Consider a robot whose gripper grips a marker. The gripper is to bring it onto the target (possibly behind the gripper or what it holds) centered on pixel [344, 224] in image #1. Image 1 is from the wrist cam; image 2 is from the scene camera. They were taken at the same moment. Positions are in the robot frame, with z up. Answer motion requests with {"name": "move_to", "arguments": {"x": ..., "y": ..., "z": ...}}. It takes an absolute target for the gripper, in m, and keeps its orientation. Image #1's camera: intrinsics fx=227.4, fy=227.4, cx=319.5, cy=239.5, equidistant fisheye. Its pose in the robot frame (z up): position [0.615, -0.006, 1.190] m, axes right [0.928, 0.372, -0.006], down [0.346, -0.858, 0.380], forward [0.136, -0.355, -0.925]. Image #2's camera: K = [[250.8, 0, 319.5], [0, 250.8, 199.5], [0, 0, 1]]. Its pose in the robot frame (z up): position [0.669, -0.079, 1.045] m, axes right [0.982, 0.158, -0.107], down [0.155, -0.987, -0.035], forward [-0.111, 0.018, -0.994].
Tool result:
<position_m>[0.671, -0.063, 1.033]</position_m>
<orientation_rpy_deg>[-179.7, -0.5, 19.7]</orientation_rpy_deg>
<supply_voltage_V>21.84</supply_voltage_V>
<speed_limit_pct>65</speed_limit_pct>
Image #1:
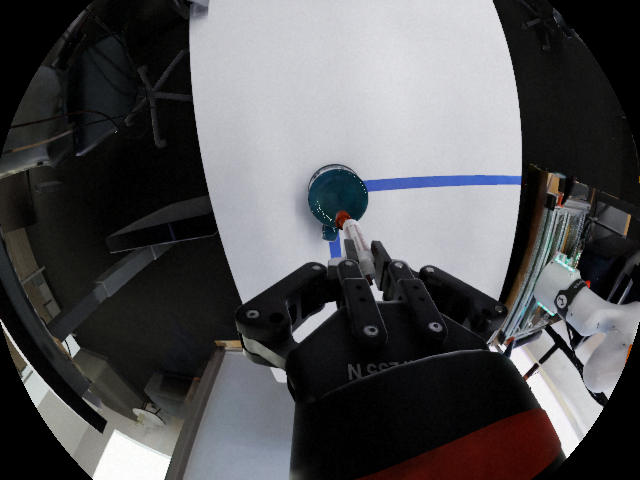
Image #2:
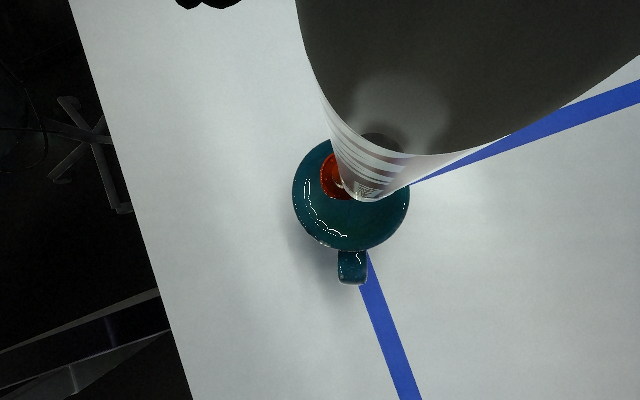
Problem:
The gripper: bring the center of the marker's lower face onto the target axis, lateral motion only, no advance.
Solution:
{"name": "move_to", "arguments": {"x": 0.664, "y": -0.063, "z": 1.033}}
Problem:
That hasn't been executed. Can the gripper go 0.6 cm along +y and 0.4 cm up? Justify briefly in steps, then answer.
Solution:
Now at [0.671, -0.063, 1.033]
Move by [0.000, 0.006, 0.004]
x: 0.671 + 0.000 = 0.671
y: -0.063 + 0.006 = -0.057
z: 1.033 + 0.004 = 1.037
=> {"name": "move_to", "arguments": {"x": 0.671, "y": -0.057, "z": 1.037}}
